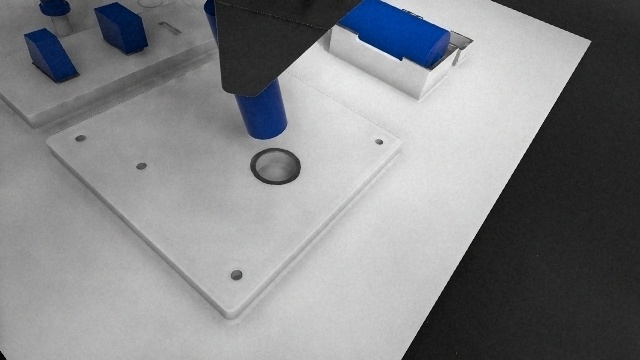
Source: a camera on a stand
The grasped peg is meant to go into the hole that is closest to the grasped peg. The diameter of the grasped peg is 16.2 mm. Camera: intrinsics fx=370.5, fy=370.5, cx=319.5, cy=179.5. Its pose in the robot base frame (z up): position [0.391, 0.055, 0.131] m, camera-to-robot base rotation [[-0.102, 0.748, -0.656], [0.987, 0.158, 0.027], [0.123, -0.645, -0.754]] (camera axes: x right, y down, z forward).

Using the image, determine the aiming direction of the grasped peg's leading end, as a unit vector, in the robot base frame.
[-0.07, 0.21, -0.97]
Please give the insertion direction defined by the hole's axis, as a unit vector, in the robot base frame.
[0.00, 0.00, -1.00]
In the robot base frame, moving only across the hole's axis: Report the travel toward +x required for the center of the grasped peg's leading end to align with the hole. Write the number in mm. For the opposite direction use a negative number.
3
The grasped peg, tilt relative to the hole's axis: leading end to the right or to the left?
Right
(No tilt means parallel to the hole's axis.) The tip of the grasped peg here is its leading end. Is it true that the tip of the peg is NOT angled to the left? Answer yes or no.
yes
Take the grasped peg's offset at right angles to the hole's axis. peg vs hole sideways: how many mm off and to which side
4 mm, left
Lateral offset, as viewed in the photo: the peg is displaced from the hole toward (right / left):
Left
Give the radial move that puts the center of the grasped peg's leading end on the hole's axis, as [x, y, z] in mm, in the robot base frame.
[3.3, 4.8, 0.0]
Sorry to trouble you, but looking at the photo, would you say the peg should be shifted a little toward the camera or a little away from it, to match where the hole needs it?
toward
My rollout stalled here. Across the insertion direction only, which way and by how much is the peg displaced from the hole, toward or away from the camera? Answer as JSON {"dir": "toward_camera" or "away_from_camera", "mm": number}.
{"dir": "away_from_camera", "mm": 4}
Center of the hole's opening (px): [276, 165]
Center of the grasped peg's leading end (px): [267, 125]
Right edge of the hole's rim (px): [296, 166]
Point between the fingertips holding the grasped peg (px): [242, 77]
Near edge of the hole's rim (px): [275, 181]
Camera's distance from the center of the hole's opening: 15.7 cm
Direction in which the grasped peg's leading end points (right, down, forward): [0.10, 0.61, 0.79]
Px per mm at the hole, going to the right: 2.4
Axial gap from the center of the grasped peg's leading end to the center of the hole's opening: 19 mm
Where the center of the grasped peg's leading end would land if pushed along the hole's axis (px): [266, 158]
